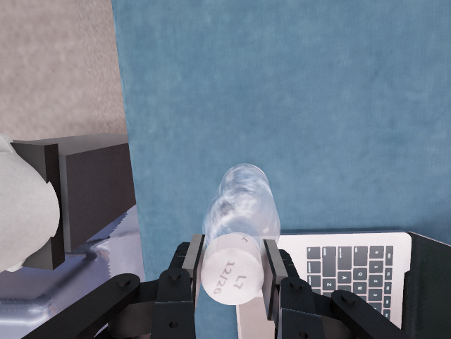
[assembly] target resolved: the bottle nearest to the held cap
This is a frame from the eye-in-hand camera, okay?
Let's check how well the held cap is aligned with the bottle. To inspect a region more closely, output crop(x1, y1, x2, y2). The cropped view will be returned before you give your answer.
crop(180, 200, 280, 300)
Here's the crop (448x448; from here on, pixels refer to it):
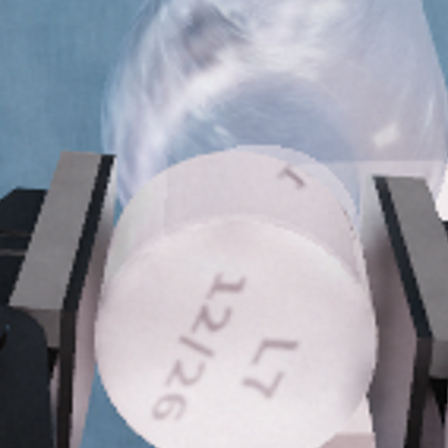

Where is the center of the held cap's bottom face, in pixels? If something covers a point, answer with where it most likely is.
(234, 270)

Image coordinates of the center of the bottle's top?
(263, 234)

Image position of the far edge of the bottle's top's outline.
(251, 322)

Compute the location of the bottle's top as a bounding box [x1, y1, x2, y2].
[168, 145, 360, 322]

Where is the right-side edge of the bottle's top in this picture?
(361, 250)

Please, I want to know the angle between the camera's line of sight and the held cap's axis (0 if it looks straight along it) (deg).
30°

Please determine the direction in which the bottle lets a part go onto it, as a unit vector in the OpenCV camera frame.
[0.11, -0.19, 0.98]

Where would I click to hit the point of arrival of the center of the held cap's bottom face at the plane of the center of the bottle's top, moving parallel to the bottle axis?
(241, 228)

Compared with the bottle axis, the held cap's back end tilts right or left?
Right

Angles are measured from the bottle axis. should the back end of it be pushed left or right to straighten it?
left
